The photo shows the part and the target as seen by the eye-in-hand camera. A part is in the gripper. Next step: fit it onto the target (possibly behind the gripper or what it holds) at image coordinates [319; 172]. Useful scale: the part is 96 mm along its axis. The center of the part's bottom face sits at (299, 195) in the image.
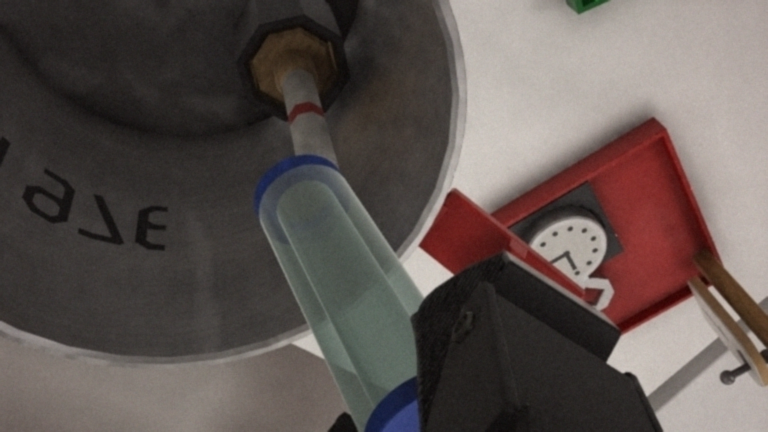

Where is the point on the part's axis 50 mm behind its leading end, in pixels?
(358, 298)

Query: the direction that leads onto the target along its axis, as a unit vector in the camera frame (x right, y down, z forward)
[-0.19, -0.54, 0.82]

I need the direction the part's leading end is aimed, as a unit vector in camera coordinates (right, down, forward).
[-0.37, -0.53, 0.76]

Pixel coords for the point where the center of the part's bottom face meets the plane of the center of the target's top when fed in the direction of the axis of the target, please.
(296, 180)

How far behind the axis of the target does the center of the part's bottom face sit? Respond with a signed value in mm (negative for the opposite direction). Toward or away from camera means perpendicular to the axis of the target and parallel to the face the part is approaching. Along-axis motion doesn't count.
1.0

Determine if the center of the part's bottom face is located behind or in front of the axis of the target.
behind

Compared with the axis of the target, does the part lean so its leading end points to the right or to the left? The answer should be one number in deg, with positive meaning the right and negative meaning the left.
-11

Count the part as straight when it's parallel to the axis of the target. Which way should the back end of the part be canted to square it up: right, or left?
It should be canted left.

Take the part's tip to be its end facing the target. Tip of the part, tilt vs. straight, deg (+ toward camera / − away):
3°

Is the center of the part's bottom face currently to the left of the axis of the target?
yes

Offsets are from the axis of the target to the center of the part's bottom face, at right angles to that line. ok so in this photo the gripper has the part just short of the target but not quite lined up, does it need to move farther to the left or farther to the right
farther to the right

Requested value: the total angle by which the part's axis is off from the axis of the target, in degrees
11 degrees
